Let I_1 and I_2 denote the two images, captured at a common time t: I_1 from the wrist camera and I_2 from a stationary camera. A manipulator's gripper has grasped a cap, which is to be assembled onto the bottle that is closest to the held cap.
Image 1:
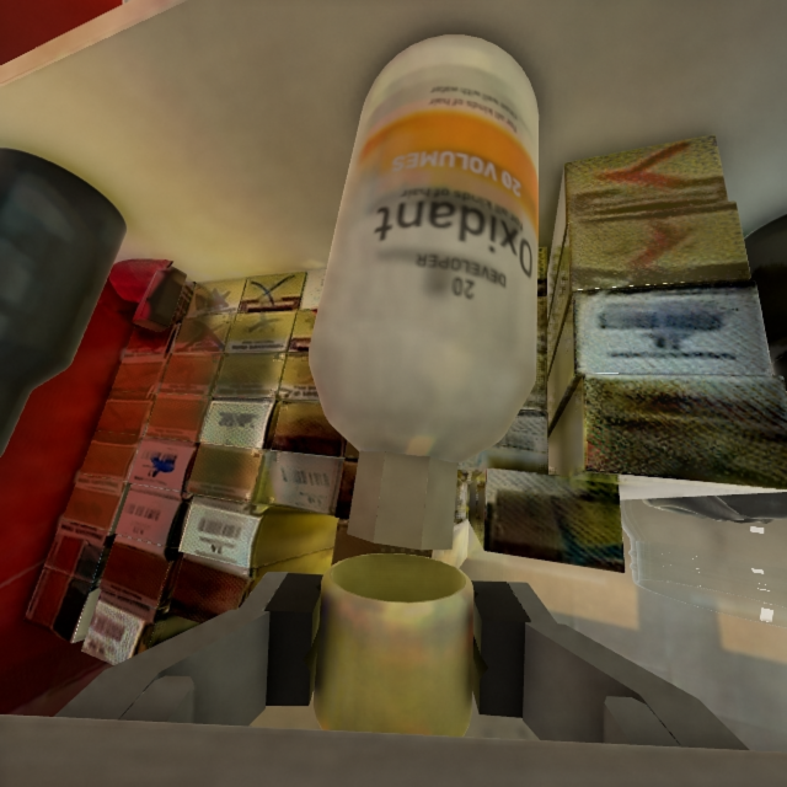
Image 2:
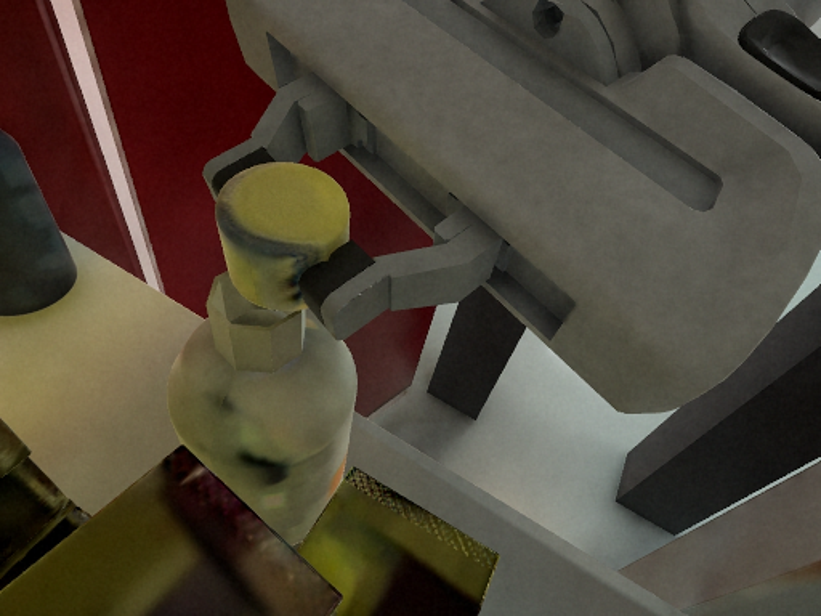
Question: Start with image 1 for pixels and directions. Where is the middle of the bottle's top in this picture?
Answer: [399, 538]
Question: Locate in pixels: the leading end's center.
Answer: [397, 573]
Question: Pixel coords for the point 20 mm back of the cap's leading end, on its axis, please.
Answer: [393, 672]
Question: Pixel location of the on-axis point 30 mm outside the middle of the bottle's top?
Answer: [384, 672]
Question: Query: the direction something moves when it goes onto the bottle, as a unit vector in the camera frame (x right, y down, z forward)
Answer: [0.13, -0.95, 0.27]
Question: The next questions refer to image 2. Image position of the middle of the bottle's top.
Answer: [258, 294]
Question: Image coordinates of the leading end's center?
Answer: [289, 265]
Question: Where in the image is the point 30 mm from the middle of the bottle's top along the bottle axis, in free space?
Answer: [249, 212]
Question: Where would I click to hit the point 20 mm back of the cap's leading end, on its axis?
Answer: [285, 217]
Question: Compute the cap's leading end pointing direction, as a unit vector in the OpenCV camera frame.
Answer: [-0.15, 0.55, 0.82]
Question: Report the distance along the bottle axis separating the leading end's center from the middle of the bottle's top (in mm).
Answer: 5.9 mm
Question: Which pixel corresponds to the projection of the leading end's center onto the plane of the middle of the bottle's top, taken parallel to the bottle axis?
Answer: [289, 279]
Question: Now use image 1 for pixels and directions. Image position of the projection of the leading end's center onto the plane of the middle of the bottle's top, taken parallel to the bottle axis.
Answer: [400, 545]
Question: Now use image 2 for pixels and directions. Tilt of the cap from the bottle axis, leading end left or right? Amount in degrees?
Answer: right, 2°
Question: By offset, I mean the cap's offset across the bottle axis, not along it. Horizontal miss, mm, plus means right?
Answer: 9.3 mm
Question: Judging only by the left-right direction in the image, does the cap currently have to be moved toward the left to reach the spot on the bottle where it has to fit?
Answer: Yes
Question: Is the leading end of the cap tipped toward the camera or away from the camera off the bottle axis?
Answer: away
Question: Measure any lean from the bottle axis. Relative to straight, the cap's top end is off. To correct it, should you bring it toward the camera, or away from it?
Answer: away
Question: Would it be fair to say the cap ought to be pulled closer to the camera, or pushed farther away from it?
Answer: pulled
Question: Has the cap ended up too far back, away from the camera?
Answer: Yes
